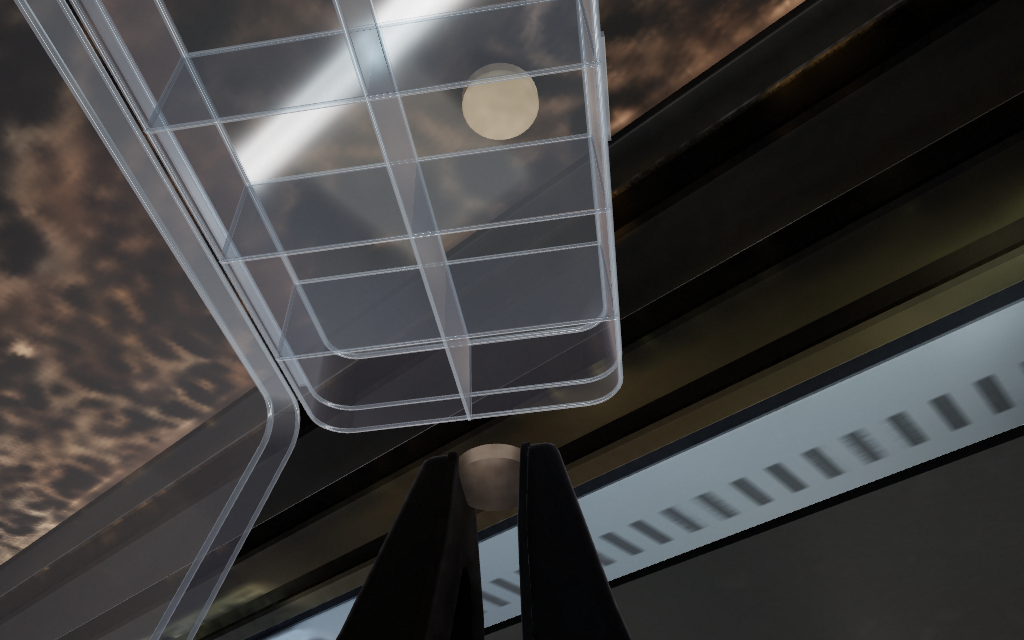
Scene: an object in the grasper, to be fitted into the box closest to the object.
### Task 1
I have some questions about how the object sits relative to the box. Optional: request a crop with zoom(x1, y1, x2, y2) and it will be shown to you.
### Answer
zoom(200, 130, 630, 560)
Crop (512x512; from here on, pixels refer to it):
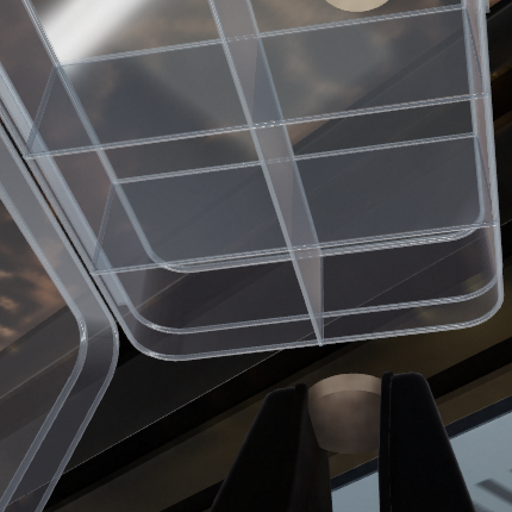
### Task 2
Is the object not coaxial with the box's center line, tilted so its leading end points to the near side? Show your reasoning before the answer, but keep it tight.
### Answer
If it were straight, the object would be seen about 58° from end-on
It's seen about 51° from end-on
Its back end leans 58 - 51 = 7° to the near side, so its leading end points to the far side
Answer: no
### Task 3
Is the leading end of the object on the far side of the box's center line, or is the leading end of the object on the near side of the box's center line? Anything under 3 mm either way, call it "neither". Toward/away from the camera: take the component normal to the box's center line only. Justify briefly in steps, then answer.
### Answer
Leading end at (351, 397), box at (381, 178)
Gap along the axis ≈ 32.4 mm
Pushed straight in, it lands at (345, 201)
Its miss has a component of 21.4 px to the far side
Scale that way ≈ 4.97 px/mm
Offset = 21.4 / 4.97 = 4.3 mm
Answer: far side
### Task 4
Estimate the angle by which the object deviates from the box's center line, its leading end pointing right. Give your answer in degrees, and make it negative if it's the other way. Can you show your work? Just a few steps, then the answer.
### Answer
Leading end at (351, 397)
10 mm back along its center line: (353, 468)
If it were straight, that would be at (353, 474)
The difference has a component of 0.2 px left
At about 8.93 px/mm, that's 0.2 / 8.93 = 0.0 mm
Its back end leans asin(0.0 / 10) = 0° that way
Answer: 0
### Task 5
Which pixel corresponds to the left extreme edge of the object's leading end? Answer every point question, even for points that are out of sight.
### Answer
(301, 400)
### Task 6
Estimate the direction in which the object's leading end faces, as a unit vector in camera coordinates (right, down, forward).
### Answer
[-0.03, -0.66, 0.75]
